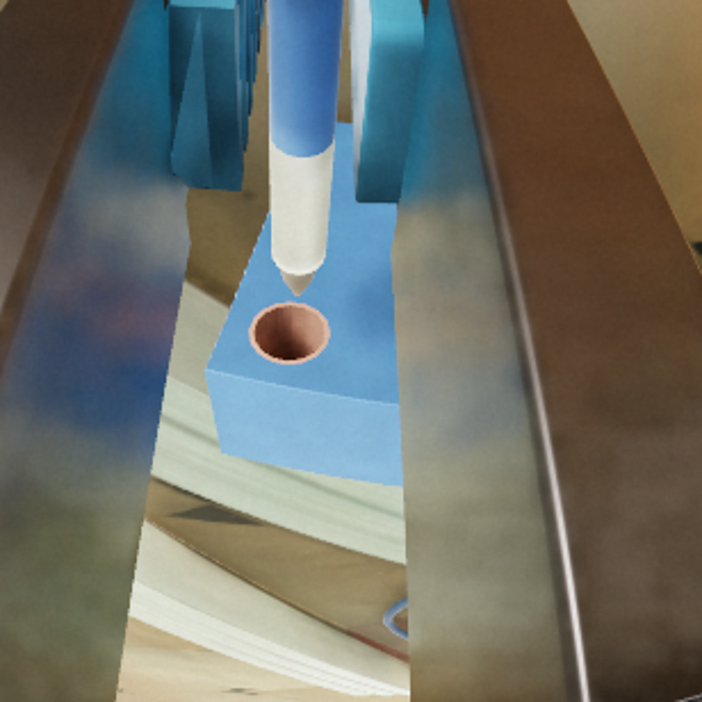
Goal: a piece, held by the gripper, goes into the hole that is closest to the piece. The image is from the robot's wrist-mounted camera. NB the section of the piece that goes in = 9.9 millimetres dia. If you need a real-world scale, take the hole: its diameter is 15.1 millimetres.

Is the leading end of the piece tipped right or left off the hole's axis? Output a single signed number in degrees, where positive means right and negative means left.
-1.2
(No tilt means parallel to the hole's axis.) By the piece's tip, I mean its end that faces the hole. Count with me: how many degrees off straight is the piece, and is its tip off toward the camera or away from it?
9.3 degrees, away from the camera.
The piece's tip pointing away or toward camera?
away
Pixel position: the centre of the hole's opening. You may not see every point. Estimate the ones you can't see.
(289, 332)
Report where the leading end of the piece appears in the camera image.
(297, 294)
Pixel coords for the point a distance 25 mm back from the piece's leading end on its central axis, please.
(299, 229)
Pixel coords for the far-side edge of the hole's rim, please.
(288, 305)
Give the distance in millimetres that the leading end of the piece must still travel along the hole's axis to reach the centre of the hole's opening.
13.8 mm
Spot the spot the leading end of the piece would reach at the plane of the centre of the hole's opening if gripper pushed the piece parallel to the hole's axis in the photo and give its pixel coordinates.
(298, 331)
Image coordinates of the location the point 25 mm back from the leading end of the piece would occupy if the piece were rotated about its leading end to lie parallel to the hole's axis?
(295, 212)
